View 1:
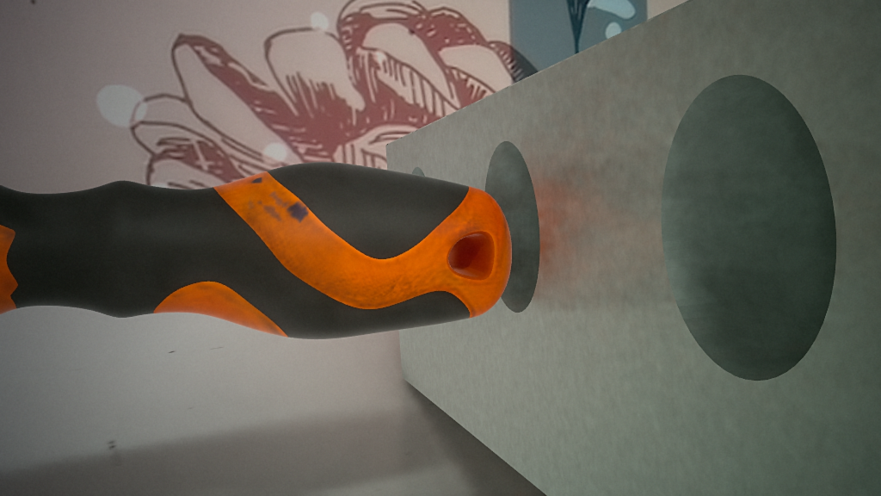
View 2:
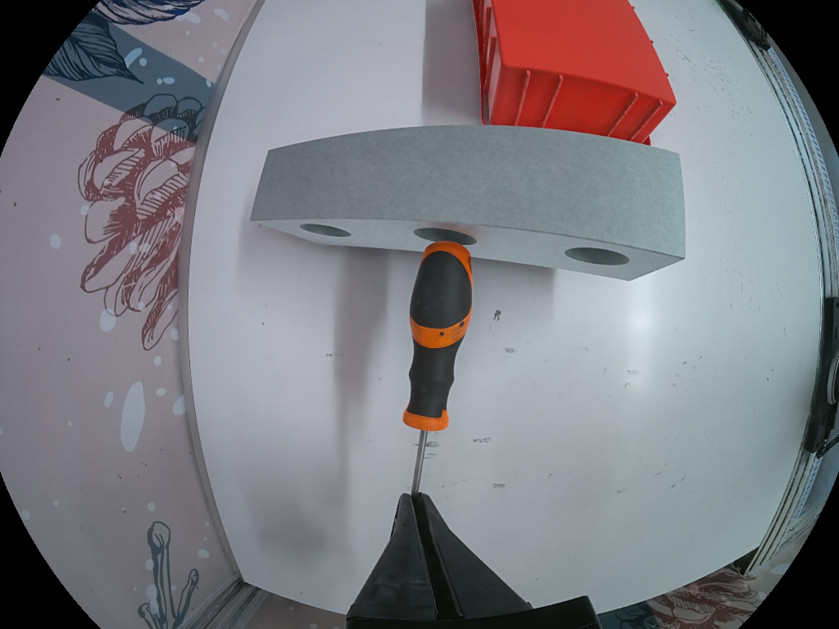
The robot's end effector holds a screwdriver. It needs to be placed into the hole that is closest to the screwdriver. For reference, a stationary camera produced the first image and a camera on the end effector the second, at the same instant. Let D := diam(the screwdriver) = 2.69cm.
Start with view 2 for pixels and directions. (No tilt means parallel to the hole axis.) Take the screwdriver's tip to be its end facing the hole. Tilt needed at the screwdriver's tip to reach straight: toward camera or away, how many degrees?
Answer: Toward, 5°
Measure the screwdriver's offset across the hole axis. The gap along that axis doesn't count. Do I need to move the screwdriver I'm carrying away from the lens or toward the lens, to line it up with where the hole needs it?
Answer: I need to move it toward the lens.
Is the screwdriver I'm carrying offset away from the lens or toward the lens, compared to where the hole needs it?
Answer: It's offset away from the lens.
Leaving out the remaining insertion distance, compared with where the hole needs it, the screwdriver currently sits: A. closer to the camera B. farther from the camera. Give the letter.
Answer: B
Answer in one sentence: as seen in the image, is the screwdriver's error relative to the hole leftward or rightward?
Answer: Its error is rightward.
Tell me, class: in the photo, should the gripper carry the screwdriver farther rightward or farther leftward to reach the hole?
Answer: It should carry it farther leftward.
